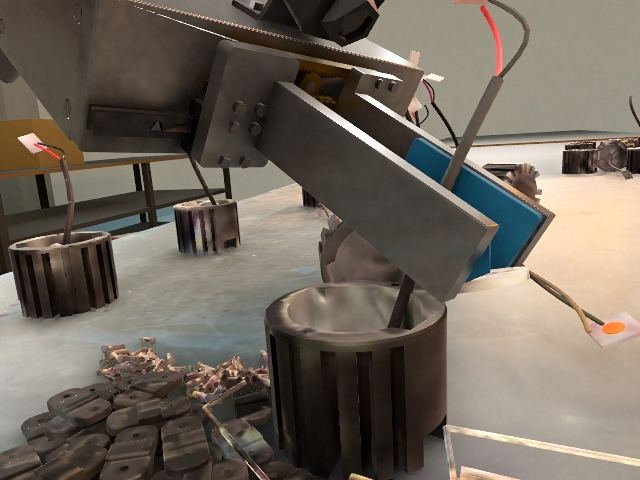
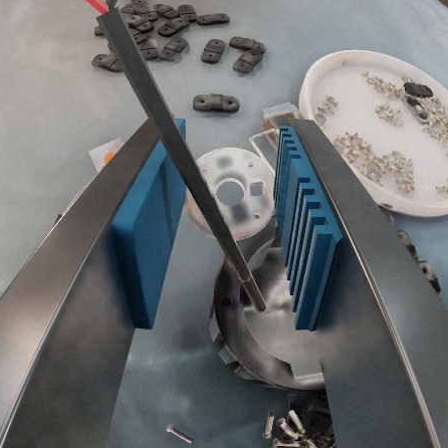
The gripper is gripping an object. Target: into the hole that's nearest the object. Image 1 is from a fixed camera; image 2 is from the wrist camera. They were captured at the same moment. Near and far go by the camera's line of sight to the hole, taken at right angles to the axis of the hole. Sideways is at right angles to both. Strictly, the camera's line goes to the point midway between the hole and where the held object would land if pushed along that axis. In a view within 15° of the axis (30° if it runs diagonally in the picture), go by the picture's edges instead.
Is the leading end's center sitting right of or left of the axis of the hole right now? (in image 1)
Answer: Right
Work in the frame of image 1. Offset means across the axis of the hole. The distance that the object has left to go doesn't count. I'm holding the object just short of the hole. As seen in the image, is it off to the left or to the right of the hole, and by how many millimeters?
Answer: To the right, 34 mm
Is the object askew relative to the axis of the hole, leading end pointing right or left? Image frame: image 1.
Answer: Right
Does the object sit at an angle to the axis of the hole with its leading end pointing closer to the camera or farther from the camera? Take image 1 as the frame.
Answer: Closer
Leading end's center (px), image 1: (480, 285)
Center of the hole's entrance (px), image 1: (354, 305)
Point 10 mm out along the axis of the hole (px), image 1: (352, 271)
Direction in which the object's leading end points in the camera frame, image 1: [0.19, 0.98, -0.04]
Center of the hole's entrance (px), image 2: (312, 295)
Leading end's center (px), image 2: (230, 194)
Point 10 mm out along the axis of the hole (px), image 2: (325, 285)
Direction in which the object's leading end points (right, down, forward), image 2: [-0.04, 0.37, 0.93]
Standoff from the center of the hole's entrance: 5 mm
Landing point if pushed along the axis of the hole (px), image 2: (228, 202)
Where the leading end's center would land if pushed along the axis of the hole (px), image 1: (480, 301)
